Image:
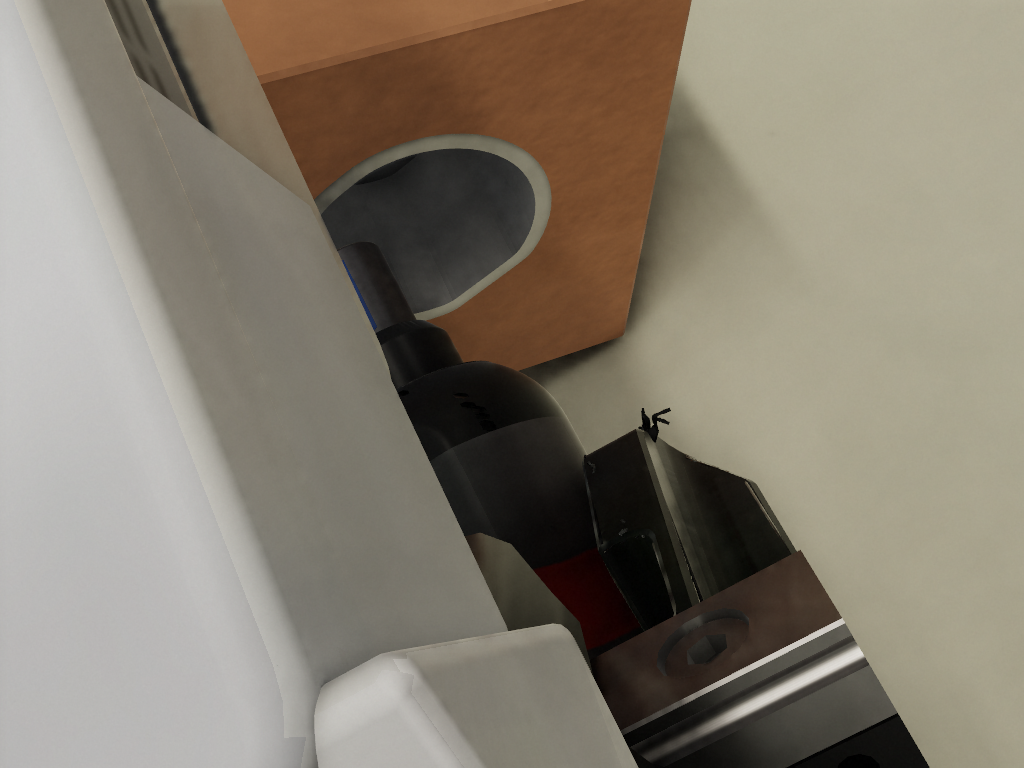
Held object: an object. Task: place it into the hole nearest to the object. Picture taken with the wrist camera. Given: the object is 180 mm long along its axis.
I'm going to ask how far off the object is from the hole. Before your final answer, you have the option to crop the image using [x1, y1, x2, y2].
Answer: [140, 0, 770, 630]
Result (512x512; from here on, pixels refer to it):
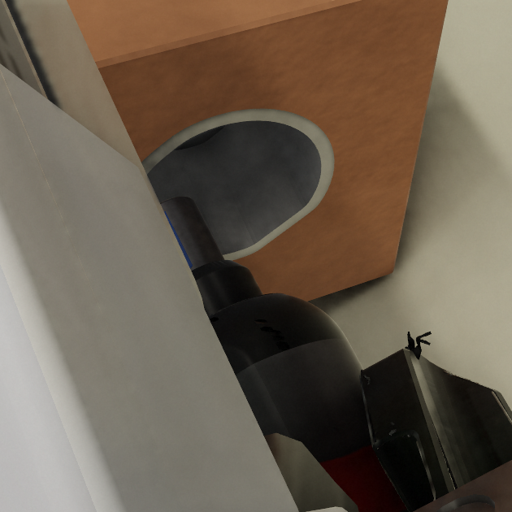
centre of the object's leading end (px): x=167, y=212
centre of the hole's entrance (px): x=230, y=194
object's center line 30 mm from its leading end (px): x=241, y=358
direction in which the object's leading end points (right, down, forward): [-0.45, -0.85, 0.26]
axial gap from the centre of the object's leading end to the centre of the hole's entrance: 3 mm
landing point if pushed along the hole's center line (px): x=163, y=201

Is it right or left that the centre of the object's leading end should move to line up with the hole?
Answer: right

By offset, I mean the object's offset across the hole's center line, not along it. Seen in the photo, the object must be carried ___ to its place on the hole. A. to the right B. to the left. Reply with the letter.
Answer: A

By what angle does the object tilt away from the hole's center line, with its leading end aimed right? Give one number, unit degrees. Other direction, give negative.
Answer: -4

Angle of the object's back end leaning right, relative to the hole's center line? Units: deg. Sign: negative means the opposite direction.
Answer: 4

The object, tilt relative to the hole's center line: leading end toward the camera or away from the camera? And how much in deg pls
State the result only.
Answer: toward, 12°

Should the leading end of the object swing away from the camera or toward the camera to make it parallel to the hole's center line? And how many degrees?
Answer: away, 12°

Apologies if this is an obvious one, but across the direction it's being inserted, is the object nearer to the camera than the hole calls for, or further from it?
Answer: nearer

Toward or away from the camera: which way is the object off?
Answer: Toward the camera
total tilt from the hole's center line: 13°
